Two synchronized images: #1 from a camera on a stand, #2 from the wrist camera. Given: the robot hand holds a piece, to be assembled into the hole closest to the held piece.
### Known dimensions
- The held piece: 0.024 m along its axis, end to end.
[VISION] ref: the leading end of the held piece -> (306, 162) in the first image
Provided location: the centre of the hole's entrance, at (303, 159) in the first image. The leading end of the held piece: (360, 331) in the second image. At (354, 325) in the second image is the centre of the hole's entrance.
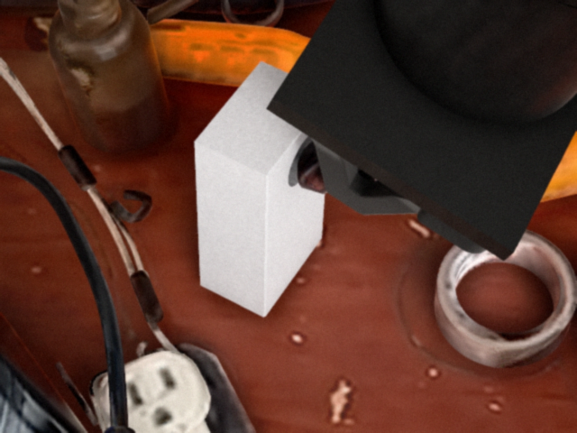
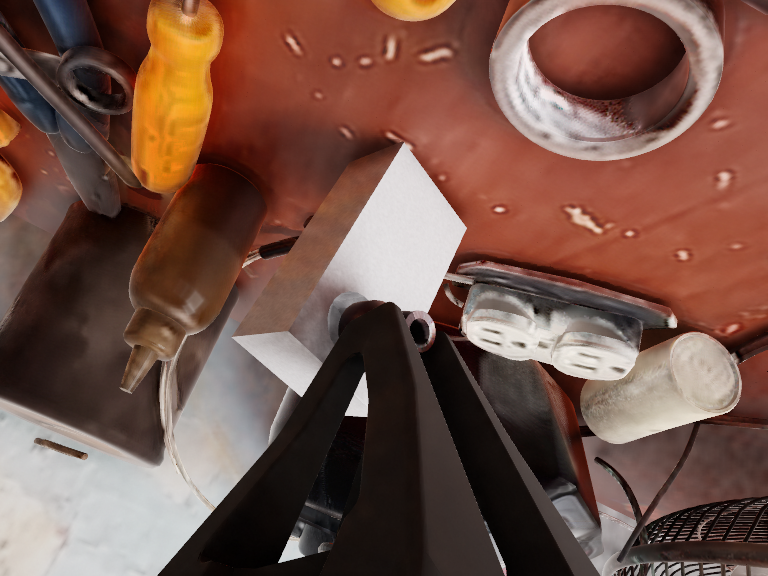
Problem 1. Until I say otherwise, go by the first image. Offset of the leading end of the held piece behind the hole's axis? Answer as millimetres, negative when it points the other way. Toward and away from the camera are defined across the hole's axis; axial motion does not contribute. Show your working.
The first image: leading end at (306, 162), hole at (303, 159)
The second image: leading end at (360, 331), hole at (354, 325)
Let g be the gap along the axis, d the offset away from the first image's camera, and s the offset downward in the first image
s ≈ 0.5 mm
In the first image it looks 1.2 mm out along the axis: 0.95 g + 0.3 d = 1.2
In the second image it looks 1.7 mm across the axis (down is positive): -0.99 d + 0.11 s = 1.7
Solving: g = 1.8 mm, d = -1.7 mm
Answer: -1.7

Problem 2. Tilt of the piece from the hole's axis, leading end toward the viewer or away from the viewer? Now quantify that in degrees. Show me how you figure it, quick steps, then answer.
If it were straight, the piece would be seen about 73° from end-on
It's seen about 68° from end-on
Its tail end leans 73 - 68 = 5° toward the viewer, so its leading end points away from the viewer
Answer: 5 degrees away

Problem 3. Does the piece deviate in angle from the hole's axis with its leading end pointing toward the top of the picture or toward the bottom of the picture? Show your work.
Leading end at (306, 162)
10 mm back along its center line: (335, 171)
If it were straight, that would be at (335, 175)
The difference has a component of 4.0 px toward the top of the picture
At about 3.29 px/mm, that's 4.0 / 3.29 = 1.2 mm
Its tail end leans asin(1.2 / 10) = 7° that way, so its leading end points toward the bottom of the picture
Answer: down
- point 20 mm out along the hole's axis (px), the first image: (360, 185)
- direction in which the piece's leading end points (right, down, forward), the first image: [-0.88, -0.29, 0.37]
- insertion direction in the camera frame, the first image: [-0.86, -0.41, 0.29]
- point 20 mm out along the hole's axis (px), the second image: (409, 320)
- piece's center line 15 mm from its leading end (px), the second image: (396, 332)
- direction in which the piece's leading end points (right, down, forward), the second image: [-0.62, 0.04, 0.79]
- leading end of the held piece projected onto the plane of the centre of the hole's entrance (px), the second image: (355, 331)
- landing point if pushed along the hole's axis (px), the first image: (301, 159)

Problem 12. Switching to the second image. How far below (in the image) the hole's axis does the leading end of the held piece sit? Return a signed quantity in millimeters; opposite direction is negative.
1.7

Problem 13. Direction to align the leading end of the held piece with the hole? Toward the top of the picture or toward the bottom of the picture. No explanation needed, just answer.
up
